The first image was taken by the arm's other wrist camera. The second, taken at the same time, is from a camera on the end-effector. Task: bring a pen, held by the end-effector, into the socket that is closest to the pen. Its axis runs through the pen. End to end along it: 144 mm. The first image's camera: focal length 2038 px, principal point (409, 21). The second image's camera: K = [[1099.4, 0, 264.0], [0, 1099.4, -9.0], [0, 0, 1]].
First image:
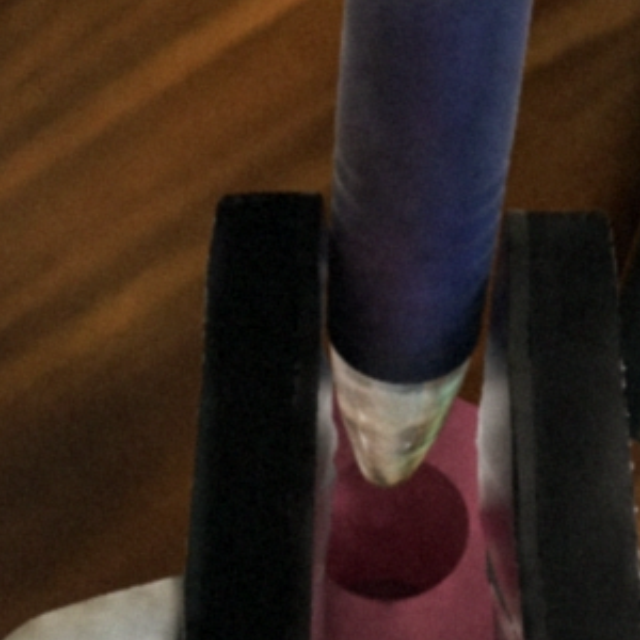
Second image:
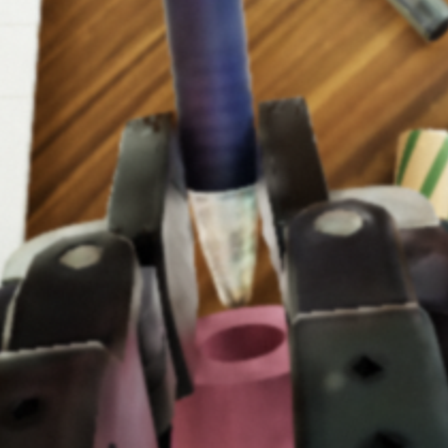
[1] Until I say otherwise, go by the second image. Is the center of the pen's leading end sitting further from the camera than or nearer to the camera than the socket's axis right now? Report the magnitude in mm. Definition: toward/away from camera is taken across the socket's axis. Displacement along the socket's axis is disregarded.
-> further, 1.7 mm
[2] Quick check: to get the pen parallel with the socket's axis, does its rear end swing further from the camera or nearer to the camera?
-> further
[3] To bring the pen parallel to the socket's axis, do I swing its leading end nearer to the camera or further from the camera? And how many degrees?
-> nearer, 4.8°
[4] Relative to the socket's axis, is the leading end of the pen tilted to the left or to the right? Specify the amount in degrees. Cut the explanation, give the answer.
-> left, 1.2°
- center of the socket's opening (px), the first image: (388, 525)
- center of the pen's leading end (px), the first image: (387, 466)
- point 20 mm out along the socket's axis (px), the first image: (397, 355)
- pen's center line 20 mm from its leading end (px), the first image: (404, 307)
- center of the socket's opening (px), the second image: (242, 342)
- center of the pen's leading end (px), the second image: (236, 304)
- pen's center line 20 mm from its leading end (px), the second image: (221, 172)
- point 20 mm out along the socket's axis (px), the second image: (224, 207)
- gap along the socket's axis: 5.1 mm
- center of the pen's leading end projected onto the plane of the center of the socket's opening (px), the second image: (241, 337)
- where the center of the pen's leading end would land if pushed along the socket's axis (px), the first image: (385, 507)
